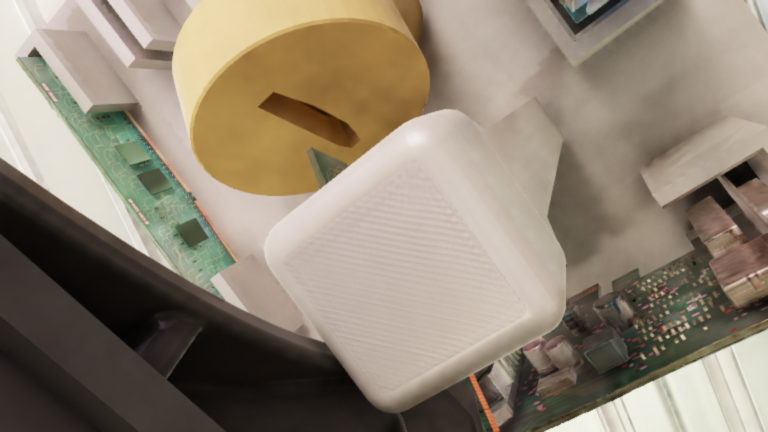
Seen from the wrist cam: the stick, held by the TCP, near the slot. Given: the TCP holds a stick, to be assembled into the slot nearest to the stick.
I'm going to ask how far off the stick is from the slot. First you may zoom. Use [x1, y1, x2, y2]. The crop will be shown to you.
[220, 60, 420, 260]
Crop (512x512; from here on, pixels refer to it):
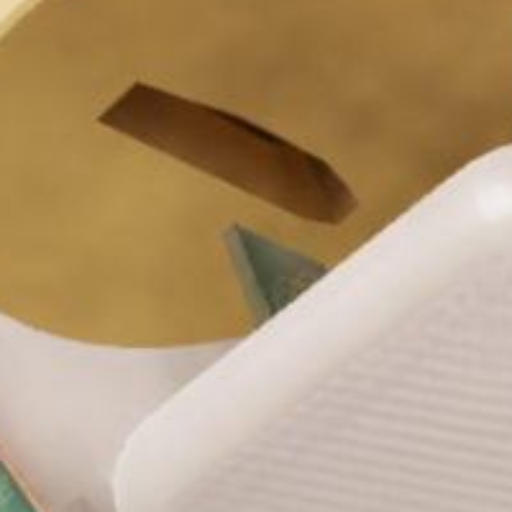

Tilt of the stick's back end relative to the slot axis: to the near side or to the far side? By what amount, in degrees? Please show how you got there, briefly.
Leading end at (328, 274)
10 mm back along its center line: (363, 354)
If it were straight, that would be at (362, 354)
The difference has a component of 0.6 px to the far side
At about 5.37 px/mm, that's 0.6 / 5.37 = 0.1 mm
Its back end leans asin(0.1 / 10) = 1° that way, so its leading end points to the near side
=> Far side, 1°
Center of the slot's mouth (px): (248, 157)
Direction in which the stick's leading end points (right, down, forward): [-0.36, -0.81, 0.47]
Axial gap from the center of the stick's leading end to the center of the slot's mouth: 17.4 mm
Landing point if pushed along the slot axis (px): (274, 146)
